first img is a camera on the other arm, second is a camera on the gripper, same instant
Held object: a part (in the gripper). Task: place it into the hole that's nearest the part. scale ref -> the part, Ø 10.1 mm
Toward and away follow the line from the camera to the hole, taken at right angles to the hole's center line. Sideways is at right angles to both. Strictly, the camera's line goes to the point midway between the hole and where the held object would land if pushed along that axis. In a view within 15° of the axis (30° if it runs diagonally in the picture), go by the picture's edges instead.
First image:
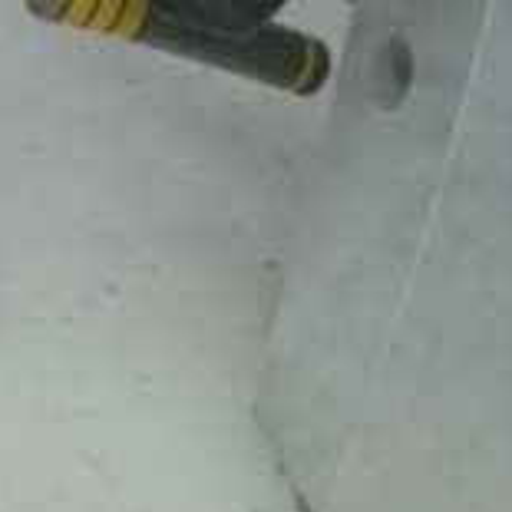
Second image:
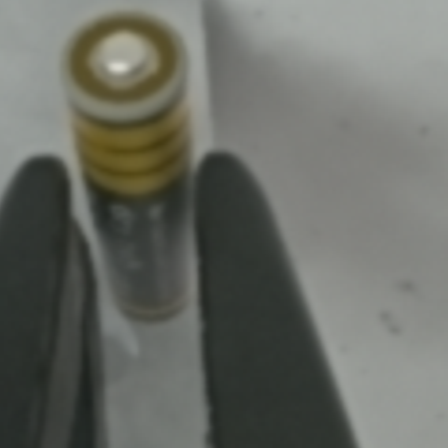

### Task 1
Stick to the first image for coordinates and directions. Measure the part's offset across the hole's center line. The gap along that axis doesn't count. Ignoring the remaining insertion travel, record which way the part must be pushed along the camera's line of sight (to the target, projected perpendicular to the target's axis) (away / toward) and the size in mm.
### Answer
Toward, 7 mm
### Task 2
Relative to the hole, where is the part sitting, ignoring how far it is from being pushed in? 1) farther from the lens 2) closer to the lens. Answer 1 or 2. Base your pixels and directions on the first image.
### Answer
1
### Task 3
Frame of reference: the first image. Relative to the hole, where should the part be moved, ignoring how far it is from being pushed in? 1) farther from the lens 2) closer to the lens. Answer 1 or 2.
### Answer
2
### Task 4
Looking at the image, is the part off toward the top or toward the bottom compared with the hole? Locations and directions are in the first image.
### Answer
It's off toward the bottom of the image.
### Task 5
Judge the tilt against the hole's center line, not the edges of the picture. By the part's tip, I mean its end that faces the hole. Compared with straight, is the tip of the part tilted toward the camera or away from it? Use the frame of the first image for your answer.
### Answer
The tip is tilted 14° away from the camera.
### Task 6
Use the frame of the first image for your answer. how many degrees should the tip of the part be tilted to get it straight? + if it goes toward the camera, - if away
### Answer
+14°
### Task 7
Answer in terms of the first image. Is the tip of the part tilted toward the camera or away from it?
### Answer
away
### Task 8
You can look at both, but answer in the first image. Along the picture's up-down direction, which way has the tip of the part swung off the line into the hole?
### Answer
Downward
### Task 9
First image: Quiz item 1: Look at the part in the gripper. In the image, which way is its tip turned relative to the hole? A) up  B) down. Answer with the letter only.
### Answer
B
